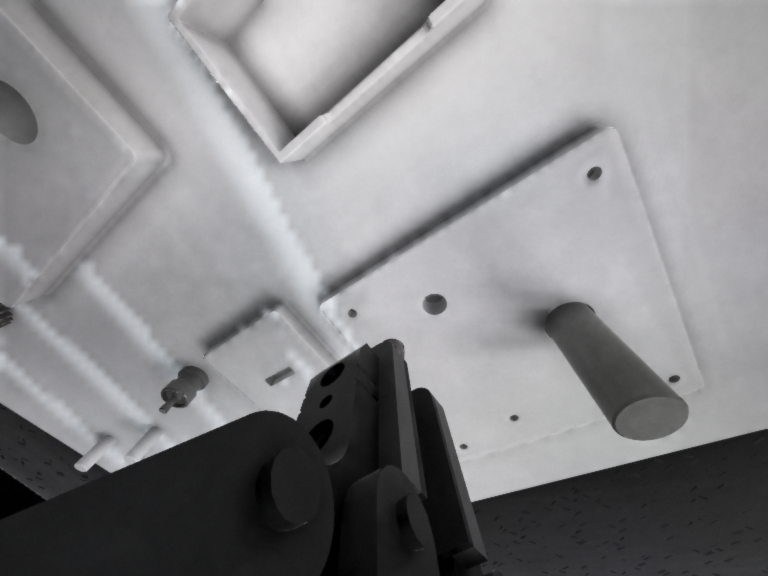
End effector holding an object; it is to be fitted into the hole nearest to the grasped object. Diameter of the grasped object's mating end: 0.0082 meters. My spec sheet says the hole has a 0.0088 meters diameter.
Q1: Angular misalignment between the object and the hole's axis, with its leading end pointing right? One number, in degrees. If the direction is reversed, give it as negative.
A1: -1
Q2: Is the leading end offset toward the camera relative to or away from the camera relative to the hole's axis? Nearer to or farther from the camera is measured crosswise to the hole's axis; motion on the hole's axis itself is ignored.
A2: Away
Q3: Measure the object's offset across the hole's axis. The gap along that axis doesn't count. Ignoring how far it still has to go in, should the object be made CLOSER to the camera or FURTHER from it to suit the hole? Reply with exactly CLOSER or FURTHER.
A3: CLOSER
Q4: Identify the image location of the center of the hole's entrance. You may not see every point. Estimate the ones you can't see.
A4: (434, 304)
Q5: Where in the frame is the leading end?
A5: (392, 348)
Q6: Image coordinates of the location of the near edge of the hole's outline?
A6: (435, 294)
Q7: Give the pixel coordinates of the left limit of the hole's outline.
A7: (422, 304)
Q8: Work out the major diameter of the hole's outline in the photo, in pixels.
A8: 24 px
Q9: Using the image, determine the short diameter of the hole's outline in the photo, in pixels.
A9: 20 px
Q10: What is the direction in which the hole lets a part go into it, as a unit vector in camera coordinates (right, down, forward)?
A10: [0.10, -0.45, 0.89]
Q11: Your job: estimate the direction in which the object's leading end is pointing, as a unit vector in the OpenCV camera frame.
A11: [0.08, -0.42, 0.90]
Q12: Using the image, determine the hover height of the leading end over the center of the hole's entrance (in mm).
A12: 20.2 mm
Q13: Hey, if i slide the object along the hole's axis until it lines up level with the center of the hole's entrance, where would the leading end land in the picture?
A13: (396, 315)
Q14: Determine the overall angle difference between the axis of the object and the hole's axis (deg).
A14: 2°
